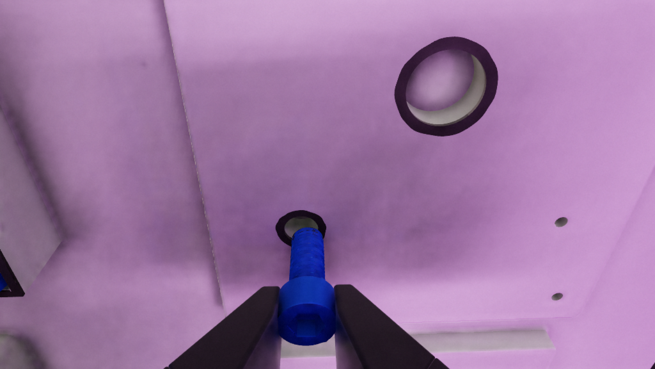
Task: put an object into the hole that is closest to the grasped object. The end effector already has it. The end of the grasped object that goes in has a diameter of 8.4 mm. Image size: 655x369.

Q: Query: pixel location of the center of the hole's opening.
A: (301, 229)
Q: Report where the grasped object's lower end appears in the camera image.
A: (307, 239)
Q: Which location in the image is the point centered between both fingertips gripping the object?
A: (313, 297)
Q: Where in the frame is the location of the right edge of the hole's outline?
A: (318, 229)
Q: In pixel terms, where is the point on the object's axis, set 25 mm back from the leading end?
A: (309, 314)
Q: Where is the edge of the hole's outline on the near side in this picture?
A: (301, 216)
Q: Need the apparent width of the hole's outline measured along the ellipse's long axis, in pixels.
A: 34 px
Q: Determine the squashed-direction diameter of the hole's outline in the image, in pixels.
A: 26 px
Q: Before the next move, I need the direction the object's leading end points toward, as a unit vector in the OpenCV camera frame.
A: [-0.06, -0.52, 0.85]
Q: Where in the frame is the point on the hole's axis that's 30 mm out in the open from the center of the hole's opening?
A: (300, 325)
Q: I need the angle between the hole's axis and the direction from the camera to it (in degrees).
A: 40.0°
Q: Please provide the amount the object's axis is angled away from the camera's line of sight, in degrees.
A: 38.5°
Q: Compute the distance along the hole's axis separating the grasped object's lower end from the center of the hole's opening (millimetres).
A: 1 mm
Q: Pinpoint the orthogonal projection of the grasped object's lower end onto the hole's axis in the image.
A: (301, 232)
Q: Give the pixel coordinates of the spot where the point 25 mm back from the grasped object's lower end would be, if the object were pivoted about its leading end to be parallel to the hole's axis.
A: (308, 318)
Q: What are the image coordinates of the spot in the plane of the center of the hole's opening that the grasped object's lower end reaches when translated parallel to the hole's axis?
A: (307, 237)
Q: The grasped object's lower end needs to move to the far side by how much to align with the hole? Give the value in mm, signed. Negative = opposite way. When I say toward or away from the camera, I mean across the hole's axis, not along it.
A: -3
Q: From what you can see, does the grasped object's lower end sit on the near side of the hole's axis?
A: no
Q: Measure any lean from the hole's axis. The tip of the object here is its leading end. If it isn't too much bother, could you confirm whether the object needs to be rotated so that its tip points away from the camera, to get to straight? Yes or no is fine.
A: No
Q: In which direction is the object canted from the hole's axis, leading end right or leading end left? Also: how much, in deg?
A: left, 0.7°
